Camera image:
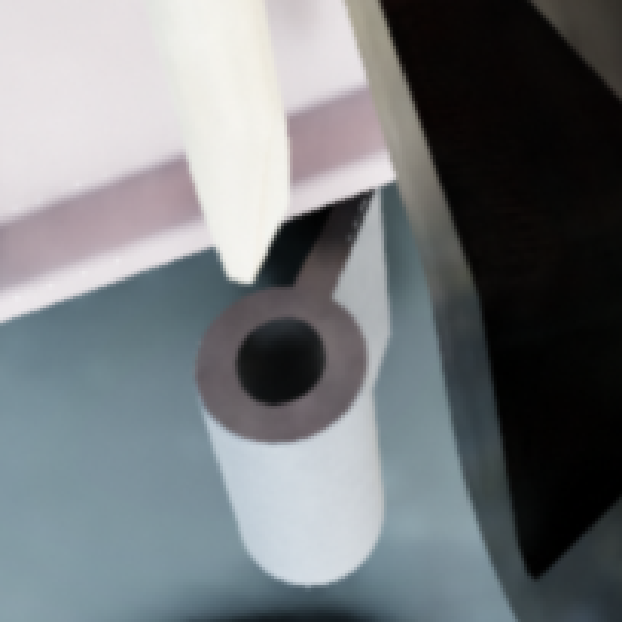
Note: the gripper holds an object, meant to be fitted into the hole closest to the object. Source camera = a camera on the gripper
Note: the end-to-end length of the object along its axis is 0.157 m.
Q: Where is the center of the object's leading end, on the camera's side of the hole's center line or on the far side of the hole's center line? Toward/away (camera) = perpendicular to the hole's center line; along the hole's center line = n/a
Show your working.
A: Leading end at (259, 242), hole at (280, 359)
Gap along the axis ≈ 23.8 mm
Pushed straight in, it lands at (279, 343)
Its miss has a component of 16.6 px away from the camera
Scale that way ≈ 6.15 px/mm
Offset = 16.6 / 6.15 = 2.7 mm
Final answer: Far side
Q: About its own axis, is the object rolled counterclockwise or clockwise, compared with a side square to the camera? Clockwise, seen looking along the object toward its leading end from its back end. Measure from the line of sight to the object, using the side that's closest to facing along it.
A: Clockwise
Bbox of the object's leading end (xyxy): [226, 201, 290, 286]
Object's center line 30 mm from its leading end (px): (223, 82)
